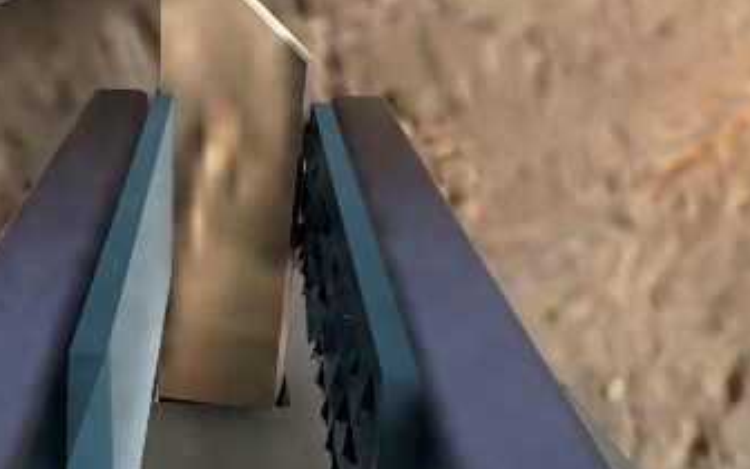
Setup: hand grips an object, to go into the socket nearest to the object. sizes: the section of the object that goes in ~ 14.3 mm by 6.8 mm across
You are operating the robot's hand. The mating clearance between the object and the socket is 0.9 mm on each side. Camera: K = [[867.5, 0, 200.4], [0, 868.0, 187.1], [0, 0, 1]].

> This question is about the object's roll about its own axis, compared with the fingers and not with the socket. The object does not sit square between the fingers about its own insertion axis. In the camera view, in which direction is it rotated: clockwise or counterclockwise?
Clockwise

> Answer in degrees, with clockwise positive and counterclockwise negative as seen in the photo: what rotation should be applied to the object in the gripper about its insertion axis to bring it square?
-11°

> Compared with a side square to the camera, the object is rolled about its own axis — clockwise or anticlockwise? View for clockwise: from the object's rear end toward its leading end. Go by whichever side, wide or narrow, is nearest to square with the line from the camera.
Clockwise

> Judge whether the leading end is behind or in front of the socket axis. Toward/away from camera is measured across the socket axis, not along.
In front

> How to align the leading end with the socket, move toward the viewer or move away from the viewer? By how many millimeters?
Away, 3.5 mm

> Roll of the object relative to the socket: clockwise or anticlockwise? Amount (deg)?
Clockwise, 13 deg

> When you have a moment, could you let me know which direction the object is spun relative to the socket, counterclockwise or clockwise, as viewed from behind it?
Clockwise

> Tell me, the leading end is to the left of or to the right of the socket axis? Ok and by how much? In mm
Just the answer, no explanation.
Left, 0.2 mm

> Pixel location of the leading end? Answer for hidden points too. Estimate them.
[220, 391]

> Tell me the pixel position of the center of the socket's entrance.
[222, 387]

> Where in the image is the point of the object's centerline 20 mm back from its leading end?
[228, 229]

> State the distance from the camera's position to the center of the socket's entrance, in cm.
10.9 cm

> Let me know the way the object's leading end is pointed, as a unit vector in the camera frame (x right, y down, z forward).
[-0.04, 0.97, 0.24]

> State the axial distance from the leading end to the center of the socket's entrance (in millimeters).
1.3 mm

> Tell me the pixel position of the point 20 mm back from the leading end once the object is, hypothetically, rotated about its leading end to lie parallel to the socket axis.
[227, 229]

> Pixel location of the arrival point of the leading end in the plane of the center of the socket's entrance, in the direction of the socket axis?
[220, 401]

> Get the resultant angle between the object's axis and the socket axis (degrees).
0 deg
